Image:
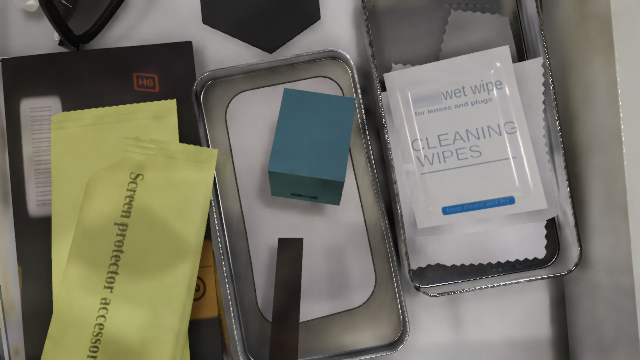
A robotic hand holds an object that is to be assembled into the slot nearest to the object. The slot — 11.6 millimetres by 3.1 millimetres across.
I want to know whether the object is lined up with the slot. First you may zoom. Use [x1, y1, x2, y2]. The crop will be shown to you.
[210, 150, 390, 330]
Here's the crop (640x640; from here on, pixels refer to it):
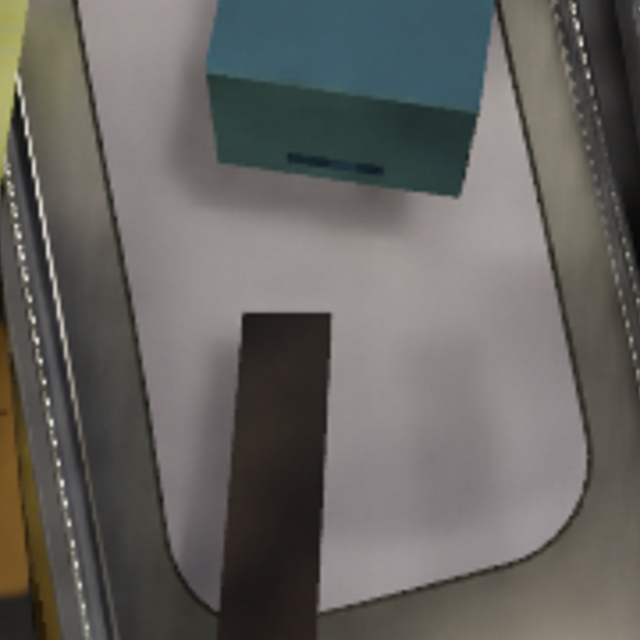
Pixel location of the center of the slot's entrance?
[336, 164]
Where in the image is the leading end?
[287, 312]
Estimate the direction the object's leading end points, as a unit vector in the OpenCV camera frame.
[0.03, -0.91, 0.40]
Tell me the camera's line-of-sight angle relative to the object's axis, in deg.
73
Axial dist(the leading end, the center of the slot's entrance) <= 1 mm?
no
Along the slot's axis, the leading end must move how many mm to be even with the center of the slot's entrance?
17.0 mm
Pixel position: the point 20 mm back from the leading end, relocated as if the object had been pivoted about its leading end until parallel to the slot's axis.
[258, 482]
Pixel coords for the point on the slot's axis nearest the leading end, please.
[313, 301]
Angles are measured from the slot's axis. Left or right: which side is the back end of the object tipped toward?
Right
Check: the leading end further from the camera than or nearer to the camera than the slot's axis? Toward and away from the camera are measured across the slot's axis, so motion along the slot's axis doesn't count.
further
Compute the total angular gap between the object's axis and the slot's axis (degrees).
6
